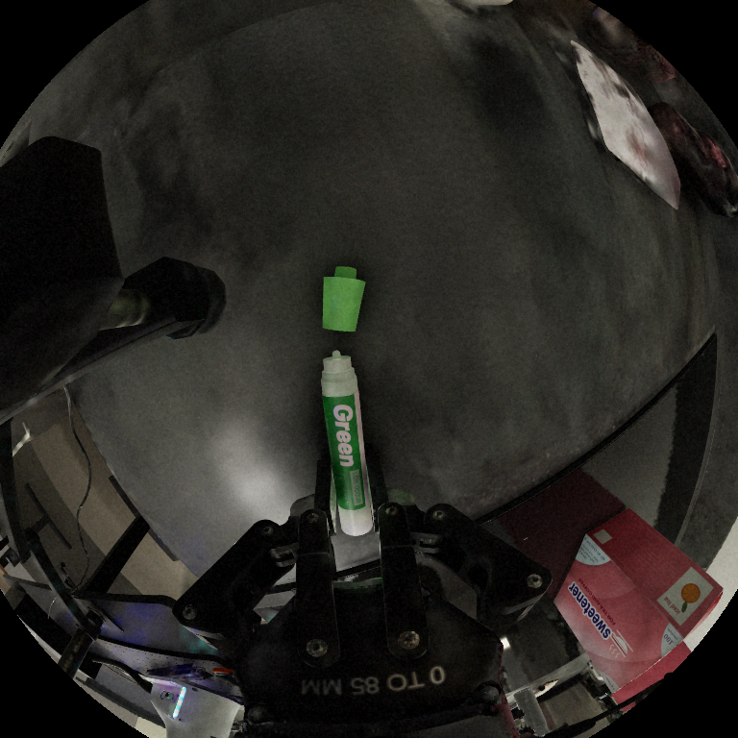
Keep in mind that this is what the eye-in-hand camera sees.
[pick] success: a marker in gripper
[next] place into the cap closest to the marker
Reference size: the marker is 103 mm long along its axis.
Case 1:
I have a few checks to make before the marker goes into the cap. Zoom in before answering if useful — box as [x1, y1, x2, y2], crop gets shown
[270, 280, 440, 450]
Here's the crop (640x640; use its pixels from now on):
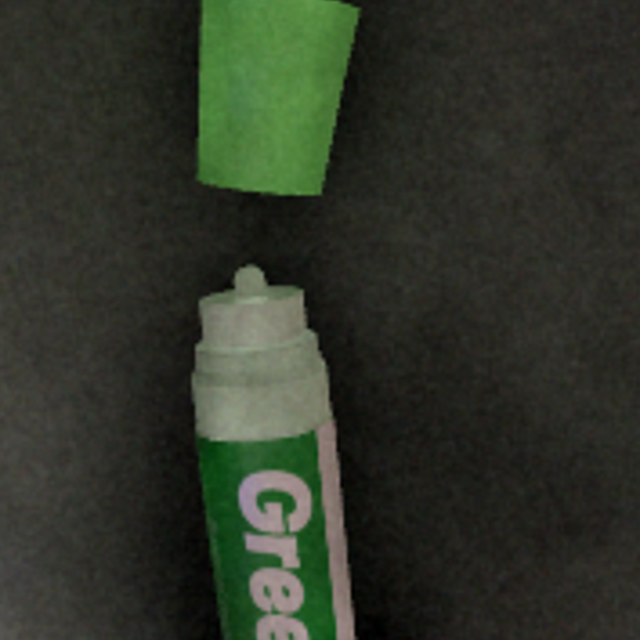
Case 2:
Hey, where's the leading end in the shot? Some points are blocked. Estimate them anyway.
(248, 265)
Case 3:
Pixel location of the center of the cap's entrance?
(259, 186)
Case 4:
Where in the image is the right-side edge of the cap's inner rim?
(315, 192)
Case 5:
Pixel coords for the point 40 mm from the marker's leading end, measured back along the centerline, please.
(280, 567)
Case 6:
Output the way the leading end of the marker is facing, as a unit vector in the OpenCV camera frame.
[-0.08, -0.98, -0.19]
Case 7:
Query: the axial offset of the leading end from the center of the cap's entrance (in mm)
10 mm
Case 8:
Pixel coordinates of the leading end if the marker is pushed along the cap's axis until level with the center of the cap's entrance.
(257, 185)
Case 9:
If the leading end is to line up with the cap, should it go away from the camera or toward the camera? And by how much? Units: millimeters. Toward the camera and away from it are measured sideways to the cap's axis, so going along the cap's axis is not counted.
Can't tell exactly from this view: probably between 11 mm toward and 9 mm away. A closer look or another angle would help.
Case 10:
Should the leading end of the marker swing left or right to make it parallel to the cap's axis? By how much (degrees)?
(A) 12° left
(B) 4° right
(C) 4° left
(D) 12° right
D
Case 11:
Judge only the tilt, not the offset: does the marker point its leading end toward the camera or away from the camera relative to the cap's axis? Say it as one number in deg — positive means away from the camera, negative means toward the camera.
2
